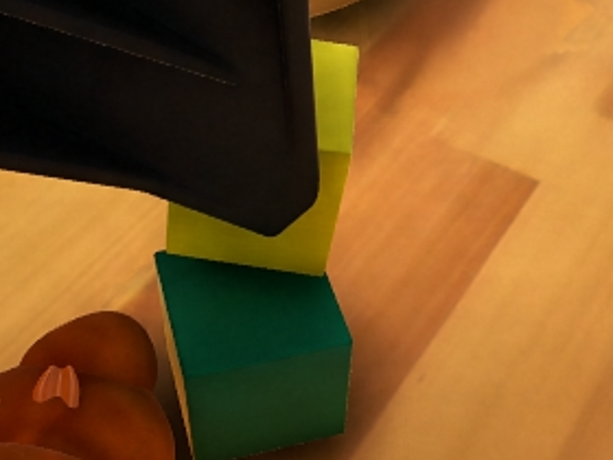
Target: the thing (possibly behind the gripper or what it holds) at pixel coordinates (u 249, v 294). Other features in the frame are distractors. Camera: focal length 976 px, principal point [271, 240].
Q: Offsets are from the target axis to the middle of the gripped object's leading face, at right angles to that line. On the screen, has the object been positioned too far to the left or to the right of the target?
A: It has been positioned too far to the right.

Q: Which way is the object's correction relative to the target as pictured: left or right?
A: Left

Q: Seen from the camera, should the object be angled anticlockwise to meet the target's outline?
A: Yes

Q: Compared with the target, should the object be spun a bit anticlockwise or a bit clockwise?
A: anticlockwise

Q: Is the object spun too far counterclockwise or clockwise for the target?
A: Clockwise

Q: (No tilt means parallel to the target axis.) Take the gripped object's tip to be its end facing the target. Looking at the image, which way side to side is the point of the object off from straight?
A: Left

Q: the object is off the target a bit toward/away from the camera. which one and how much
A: away, 18.0 mm

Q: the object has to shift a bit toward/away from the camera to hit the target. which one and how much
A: toward, 18.0 mm

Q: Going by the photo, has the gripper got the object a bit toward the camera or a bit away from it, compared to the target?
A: A bit away from the camera, 18.0 mm.
